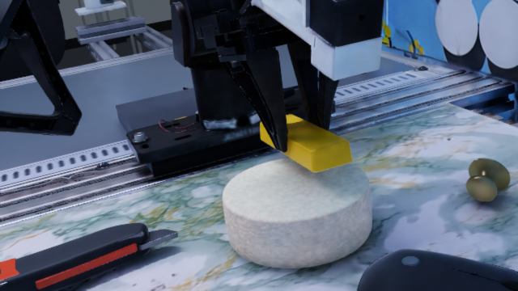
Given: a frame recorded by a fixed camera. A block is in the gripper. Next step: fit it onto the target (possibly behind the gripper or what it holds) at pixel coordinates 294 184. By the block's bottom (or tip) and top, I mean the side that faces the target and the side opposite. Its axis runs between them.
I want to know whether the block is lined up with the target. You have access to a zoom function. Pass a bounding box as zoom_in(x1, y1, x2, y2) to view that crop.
zoom_in(180, 21, 450, 291)
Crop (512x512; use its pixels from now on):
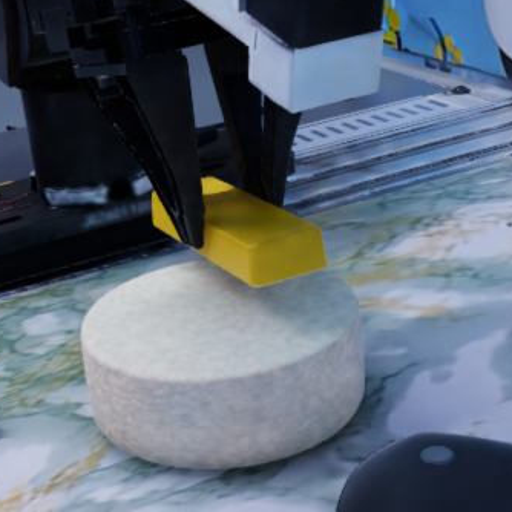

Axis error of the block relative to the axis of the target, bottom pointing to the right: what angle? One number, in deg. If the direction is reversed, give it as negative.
0.9

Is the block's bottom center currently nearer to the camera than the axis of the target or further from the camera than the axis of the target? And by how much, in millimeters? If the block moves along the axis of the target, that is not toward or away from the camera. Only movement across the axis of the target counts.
further, 24.6 mm

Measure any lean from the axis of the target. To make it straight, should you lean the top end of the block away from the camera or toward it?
toward

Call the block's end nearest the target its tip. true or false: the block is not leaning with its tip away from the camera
true
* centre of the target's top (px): (217, 309)
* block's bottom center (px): (233, 244)
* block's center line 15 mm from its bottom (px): (228, 207)
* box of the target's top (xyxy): [81, 254, 357, 377]
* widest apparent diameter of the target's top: 278 px
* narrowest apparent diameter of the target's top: 119 px
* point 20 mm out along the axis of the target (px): (211, 259)
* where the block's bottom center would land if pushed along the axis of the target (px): (237, 279)
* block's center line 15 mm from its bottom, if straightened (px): (229, 207)
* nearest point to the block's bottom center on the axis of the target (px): (213, 273)
